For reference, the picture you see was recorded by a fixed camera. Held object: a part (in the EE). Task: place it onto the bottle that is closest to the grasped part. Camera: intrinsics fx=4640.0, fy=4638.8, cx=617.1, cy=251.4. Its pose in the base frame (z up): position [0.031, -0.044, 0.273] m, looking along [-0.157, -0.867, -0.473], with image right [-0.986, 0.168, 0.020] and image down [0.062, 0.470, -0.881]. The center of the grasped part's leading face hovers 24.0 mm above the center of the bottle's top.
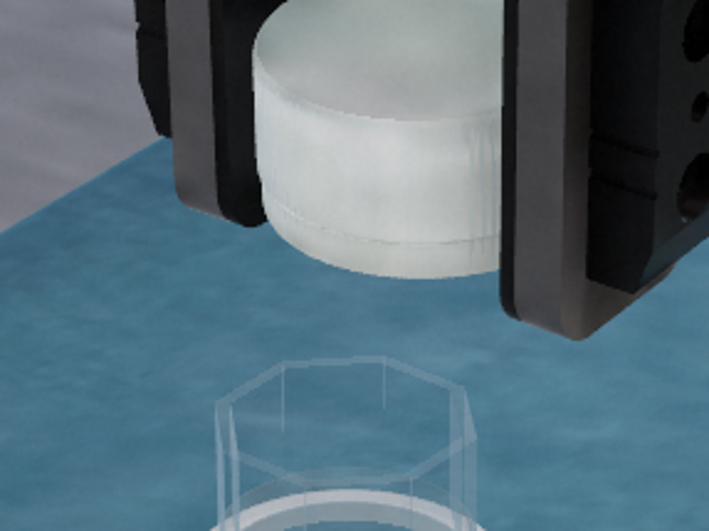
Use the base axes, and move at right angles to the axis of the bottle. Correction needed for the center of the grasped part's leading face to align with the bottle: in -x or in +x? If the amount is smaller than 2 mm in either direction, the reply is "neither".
+x

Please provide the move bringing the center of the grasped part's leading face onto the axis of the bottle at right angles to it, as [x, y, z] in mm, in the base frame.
[7.8, -1.0, 0.0]

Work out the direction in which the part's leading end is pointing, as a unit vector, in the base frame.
[-0.03, -0.03, -1.00]

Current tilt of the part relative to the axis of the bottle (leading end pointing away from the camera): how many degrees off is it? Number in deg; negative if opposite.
2

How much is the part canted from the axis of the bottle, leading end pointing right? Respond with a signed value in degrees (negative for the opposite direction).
1

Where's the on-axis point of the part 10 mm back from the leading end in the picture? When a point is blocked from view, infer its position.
(425, 101)

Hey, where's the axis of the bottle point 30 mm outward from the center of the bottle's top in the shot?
(342, 139)

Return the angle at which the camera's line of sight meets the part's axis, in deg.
61

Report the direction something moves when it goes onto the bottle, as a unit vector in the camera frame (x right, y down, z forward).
[-0.02, 0.88, 0.47]

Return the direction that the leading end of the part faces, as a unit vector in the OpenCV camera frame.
[0.00, 0.86, 0.50]

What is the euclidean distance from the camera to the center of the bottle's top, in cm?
44.3 cm

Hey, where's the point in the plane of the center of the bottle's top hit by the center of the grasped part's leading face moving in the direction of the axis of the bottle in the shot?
(427, 419)
